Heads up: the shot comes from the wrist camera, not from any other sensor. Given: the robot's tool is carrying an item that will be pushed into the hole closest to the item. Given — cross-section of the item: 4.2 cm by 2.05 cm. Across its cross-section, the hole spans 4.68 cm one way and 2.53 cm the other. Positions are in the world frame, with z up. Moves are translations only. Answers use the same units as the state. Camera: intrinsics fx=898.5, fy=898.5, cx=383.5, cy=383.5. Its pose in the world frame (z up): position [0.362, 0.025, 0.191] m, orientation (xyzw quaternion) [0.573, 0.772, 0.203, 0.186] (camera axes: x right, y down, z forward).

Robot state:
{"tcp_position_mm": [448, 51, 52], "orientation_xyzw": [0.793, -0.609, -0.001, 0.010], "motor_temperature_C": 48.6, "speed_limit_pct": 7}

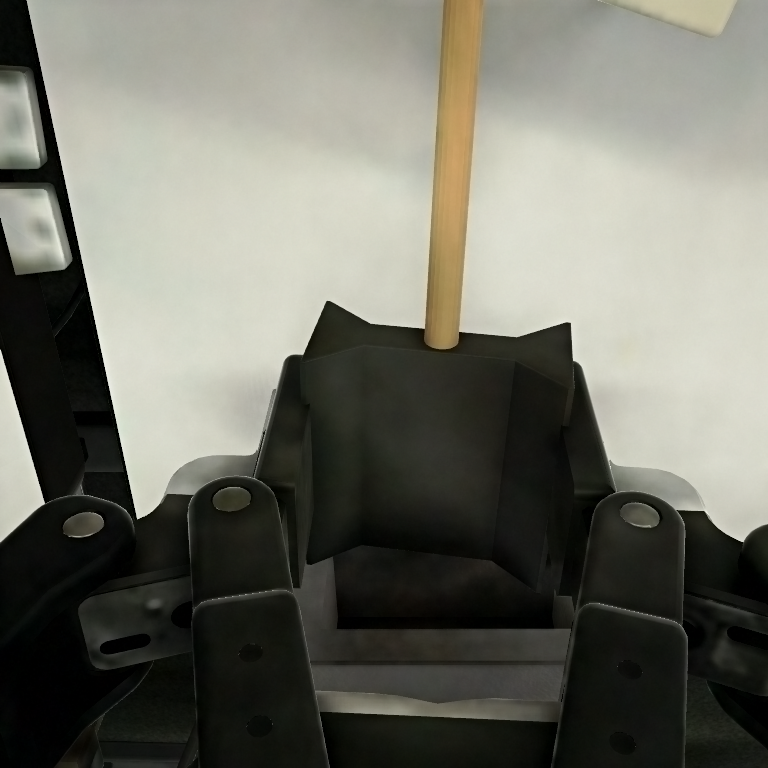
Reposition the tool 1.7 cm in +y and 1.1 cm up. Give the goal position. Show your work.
Now at [448, 51, 52]
Move by [0, 17, 11]
x: 448 + 0 = 448
y: 51 + 17 = 68
z: 52 + 11 = 63
=> [448, 68, 63]
